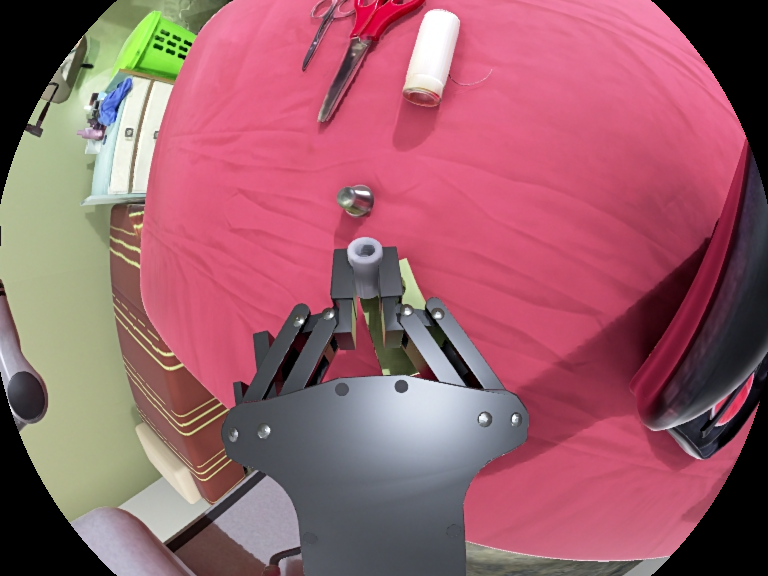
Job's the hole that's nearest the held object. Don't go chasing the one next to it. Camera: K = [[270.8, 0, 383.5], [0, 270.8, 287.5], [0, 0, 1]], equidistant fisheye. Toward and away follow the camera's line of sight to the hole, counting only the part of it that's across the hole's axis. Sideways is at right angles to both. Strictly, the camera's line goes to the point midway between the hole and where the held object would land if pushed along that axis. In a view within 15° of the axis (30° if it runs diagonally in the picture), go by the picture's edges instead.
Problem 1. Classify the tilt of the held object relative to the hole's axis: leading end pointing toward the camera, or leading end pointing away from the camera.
toward
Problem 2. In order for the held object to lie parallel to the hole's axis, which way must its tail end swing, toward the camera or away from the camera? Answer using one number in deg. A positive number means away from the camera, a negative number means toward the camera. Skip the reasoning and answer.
-7
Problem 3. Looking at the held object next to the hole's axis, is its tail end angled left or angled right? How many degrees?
right, 15 degrees
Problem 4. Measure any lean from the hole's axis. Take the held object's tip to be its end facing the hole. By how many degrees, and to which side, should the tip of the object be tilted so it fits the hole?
15° to the right
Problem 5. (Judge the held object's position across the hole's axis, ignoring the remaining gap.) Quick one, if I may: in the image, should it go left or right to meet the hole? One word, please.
right
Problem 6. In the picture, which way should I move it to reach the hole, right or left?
right
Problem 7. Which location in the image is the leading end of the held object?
[367, 287]
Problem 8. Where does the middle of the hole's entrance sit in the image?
[390, 287]
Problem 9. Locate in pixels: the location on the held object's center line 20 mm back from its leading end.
[365, 257]
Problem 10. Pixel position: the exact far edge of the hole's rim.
[383, 274]
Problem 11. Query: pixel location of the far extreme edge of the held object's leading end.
[360, 276]
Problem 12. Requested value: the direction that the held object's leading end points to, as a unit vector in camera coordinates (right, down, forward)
[-0.02, 0.53, 0.85]
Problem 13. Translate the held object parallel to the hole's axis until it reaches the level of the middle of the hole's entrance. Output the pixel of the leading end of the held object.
[369, 290]
